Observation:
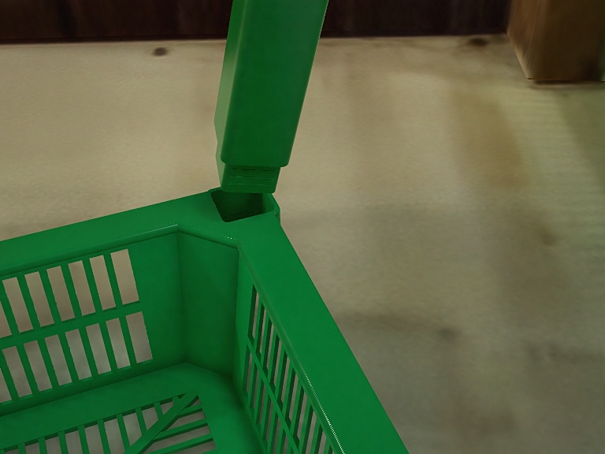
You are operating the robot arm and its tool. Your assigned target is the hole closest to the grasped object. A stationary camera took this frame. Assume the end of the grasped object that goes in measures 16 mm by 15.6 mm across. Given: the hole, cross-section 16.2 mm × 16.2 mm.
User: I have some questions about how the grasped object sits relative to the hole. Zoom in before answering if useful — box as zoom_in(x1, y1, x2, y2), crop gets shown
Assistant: zoom_in(80, 0, 440, 360)
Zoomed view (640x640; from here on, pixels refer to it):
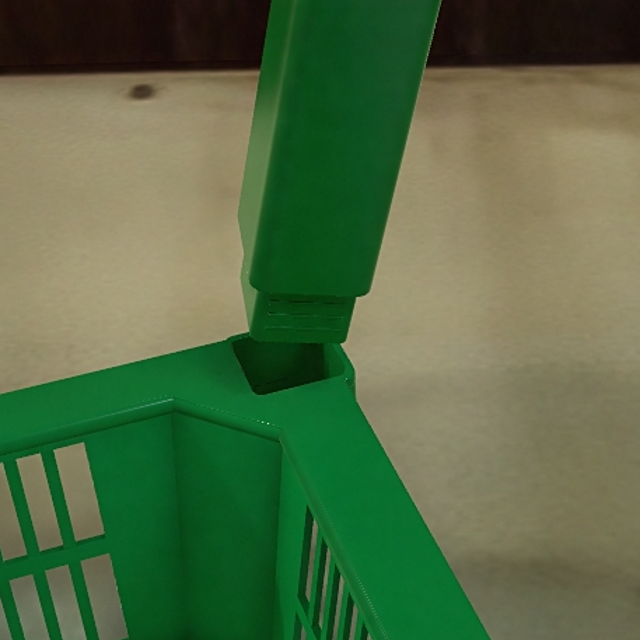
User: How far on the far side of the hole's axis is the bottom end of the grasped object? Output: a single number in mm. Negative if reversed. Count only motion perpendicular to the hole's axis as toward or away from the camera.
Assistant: -5.2
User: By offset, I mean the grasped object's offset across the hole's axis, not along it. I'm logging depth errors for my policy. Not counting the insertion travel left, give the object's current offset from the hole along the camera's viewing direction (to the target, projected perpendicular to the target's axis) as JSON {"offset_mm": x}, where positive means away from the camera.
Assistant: {"offset_mm": -5.2}
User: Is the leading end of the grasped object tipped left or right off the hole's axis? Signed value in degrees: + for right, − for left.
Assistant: -13
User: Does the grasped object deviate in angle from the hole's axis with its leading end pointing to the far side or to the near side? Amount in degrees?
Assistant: 4° to the far side
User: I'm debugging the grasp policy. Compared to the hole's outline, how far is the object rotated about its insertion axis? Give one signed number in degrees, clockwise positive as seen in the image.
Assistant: 10°
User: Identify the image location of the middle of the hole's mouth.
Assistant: (287, 356)
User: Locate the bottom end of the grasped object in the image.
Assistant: (293, 311)
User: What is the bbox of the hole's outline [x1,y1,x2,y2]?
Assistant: [228, 319, 348, 396]
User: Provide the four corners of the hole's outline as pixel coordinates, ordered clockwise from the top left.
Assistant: (228, 340), (318, 319), (348, 372), (255, 396)
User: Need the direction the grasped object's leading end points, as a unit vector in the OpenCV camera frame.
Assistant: [-0.20, 0.72, 0.66]
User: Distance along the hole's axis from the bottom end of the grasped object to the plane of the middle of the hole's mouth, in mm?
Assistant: 13.0 mm
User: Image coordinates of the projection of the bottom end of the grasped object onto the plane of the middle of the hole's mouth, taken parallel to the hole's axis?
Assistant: (298, 374)
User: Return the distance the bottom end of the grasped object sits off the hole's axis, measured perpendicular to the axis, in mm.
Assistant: 5.4
